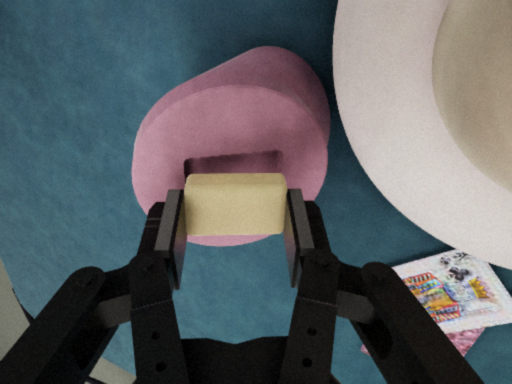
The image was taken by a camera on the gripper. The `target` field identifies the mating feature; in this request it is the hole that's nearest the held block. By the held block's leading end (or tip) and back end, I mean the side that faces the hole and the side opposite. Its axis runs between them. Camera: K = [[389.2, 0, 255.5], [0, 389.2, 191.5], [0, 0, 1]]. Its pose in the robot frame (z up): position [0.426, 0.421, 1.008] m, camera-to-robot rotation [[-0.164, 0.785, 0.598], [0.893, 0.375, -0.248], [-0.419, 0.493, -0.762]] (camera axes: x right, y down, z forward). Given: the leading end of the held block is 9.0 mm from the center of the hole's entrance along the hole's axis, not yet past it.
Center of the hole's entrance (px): (234, 178)
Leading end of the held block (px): (235, 195)
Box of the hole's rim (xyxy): [181, 149, 283, 206]
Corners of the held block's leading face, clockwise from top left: (186, 172), (283, 171), (281, 217), (189, 218)
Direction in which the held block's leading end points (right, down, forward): [-0.05, -0.48, 0.88]
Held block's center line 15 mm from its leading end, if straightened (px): (240, 217)
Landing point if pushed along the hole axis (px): (232, 183)
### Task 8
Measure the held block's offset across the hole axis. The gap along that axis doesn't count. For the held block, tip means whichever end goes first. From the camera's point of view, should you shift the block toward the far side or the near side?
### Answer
The near side
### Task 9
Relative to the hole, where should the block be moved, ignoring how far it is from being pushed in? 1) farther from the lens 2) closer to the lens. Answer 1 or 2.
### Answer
2
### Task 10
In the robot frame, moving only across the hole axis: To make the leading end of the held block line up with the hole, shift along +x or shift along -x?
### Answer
-x
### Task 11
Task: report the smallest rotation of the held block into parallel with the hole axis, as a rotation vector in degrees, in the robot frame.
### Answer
[-9, 7, -5]
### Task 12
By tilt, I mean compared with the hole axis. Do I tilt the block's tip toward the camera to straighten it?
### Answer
Yes.
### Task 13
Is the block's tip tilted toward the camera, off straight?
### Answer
No.
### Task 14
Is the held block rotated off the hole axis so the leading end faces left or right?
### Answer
Right
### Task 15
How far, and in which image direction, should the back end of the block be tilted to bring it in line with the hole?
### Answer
6.0° to the right
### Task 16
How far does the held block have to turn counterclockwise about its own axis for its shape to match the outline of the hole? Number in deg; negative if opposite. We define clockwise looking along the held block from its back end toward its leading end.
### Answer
1.4
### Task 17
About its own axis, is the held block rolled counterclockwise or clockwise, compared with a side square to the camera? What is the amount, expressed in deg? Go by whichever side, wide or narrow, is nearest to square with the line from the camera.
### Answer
Counterclockwise, 0.6°
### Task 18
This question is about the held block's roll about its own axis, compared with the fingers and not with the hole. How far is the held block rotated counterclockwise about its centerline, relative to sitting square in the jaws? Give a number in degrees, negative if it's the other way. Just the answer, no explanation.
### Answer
0.2
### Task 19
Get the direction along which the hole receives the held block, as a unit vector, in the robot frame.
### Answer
[0.00, -0.59, -0.81]
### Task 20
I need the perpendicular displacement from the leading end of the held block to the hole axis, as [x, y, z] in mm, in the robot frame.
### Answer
[-3.0, 0.2, -0.2]
